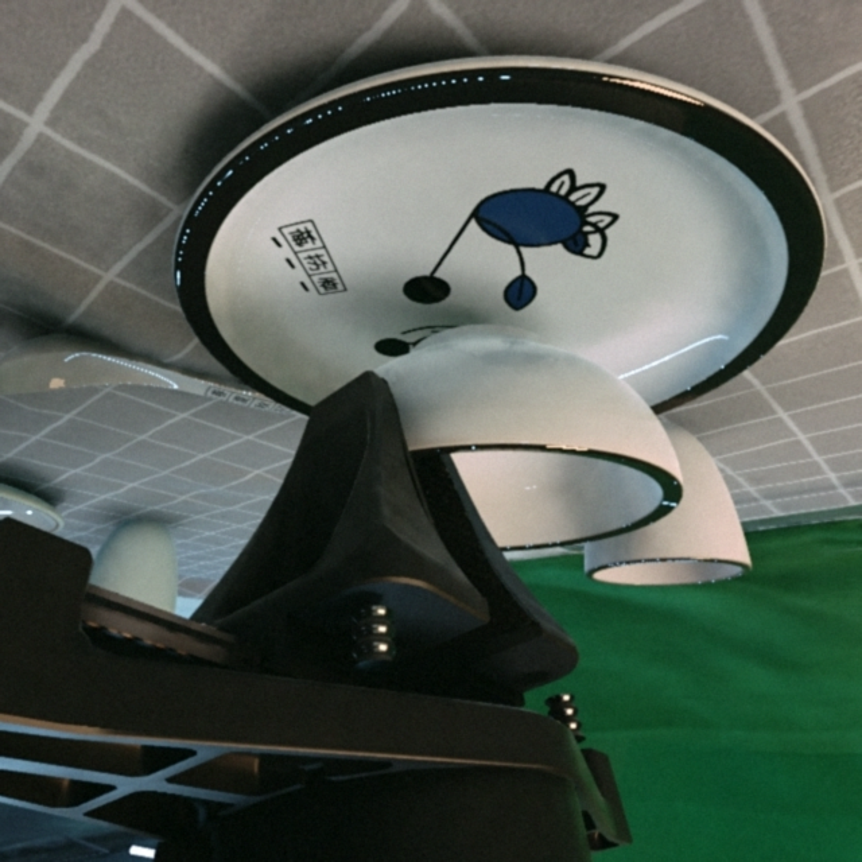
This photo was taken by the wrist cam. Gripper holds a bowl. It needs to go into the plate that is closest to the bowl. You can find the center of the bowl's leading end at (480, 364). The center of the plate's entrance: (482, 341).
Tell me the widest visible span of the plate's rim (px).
605

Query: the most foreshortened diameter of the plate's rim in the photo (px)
343

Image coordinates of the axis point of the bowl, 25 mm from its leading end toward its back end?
(483, 431)

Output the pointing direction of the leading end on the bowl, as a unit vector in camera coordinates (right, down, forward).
[-0.01, -0.92, 0.40]

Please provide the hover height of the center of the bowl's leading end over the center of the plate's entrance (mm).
2.1

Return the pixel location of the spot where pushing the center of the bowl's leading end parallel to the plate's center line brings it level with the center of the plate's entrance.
(480, 358)

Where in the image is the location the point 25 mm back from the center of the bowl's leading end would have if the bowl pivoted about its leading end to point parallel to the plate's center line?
(481, 431)

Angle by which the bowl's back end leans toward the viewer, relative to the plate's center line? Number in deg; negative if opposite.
1

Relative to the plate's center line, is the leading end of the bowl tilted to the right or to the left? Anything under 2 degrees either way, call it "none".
none

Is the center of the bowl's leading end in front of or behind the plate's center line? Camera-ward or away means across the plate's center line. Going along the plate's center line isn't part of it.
behind

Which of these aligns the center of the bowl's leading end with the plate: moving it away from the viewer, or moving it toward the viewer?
toward
